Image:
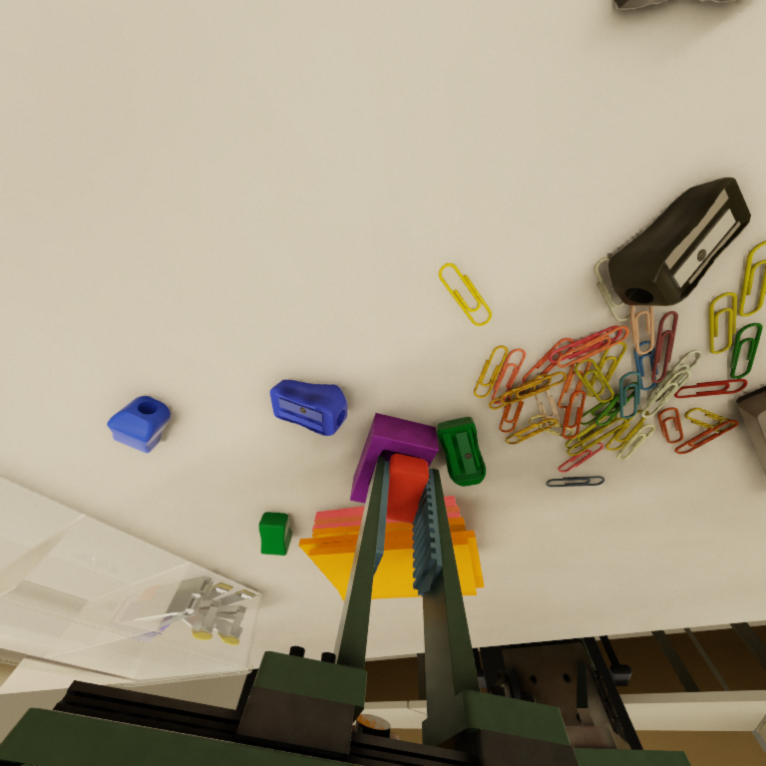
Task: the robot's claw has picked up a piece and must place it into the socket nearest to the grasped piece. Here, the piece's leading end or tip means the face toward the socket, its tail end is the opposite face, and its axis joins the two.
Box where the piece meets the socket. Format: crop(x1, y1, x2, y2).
crop(340, 410, 450, 520)
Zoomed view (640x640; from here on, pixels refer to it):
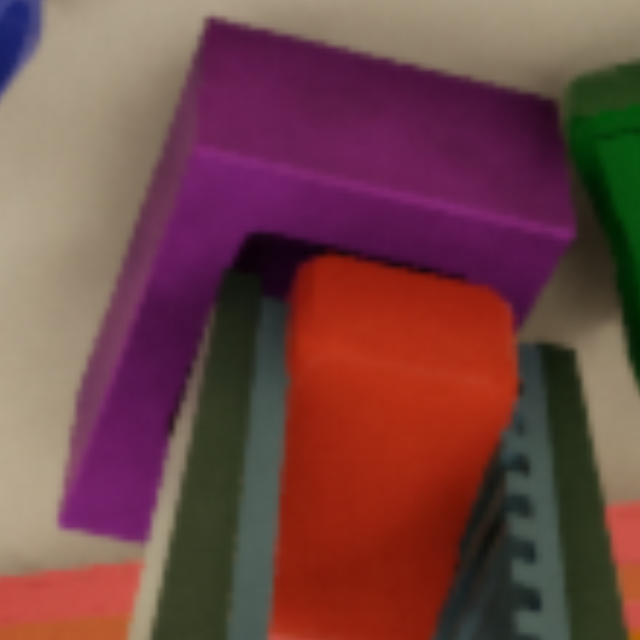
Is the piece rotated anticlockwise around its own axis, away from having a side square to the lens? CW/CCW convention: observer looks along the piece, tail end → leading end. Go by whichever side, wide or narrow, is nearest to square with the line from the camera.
no
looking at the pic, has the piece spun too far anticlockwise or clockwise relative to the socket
anticlockwise
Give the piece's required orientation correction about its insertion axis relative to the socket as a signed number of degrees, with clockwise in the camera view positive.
3°
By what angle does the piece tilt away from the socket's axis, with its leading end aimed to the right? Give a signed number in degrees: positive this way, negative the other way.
+1
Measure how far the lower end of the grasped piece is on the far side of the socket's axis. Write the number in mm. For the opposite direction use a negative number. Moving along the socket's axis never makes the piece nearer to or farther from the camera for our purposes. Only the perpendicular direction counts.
0
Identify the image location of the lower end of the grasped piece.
[358, 399]
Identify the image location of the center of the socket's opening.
[304, 378]
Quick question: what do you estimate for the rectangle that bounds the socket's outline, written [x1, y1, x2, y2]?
[166, 231, 464, 496]
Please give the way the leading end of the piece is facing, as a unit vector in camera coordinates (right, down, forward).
[0.07, -0.52, 0.85]
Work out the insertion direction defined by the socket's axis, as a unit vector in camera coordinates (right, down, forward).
[0.05, -0.57, 0.82]
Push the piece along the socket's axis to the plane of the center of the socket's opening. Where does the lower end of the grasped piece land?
[358, 381]
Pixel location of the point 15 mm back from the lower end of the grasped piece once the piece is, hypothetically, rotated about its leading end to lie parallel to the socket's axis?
[359, 551]
